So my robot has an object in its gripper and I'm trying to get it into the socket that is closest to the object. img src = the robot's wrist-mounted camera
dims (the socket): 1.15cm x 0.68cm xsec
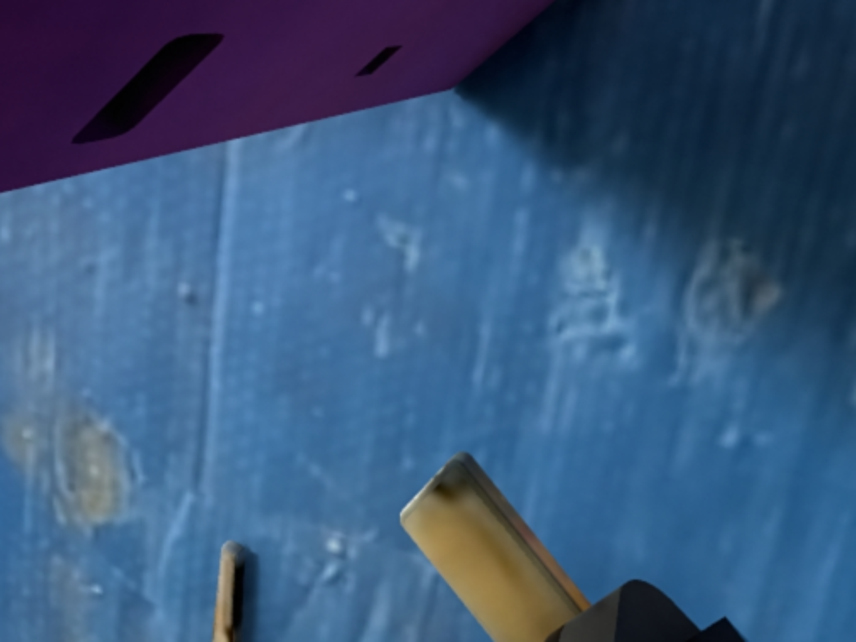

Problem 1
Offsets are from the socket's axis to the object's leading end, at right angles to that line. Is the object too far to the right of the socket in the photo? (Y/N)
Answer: N
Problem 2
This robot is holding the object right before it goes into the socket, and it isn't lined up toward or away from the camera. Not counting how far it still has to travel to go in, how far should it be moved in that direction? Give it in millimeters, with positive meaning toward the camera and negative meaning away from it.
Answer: +2 mm
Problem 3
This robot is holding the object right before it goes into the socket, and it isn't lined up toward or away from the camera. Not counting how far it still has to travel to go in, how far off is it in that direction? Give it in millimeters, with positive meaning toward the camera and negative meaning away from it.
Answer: -2 mm
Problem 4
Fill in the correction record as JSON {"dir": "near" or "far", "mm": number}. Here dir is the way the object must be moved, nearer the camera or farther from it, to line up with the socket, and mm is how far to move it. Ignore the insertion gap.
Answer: {"dir": "near", "mm": 2}
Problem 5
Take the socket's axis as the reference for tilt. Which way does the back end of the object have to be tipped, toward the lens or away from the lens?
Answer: Away from the lens
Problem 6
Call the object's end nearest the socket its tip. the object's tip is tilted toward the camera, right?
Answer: no
